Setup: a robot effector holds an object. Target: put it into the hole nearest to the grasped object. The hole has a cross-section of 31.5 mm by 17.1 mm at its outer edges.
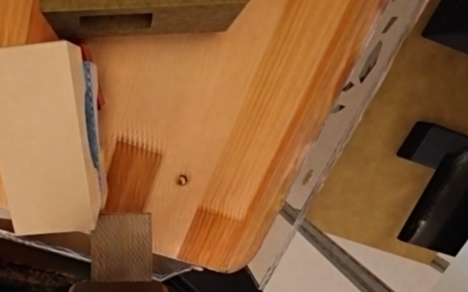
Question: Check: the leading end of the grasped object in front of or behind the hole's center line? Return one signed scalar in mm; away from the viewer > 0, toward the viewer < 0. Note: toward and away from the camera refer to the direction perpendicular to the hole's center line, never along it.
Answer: 6.6
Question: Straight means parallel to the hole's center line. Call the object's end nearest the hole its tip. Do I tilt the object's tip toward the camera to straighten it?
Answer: Yes.
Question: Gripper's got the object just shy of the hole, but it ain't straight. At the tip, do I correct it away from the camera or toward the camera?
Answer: Toward
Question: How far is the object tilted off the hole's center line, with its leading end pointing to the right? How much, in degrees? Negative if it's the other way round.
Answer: 1
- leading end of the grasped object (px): (121, 213)
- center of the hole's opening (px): (114, 22)
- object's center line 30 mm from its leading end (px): (122, 273)
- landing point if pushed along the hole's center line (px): (114, 28)
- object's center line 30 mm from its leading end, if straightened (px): (123, 270)
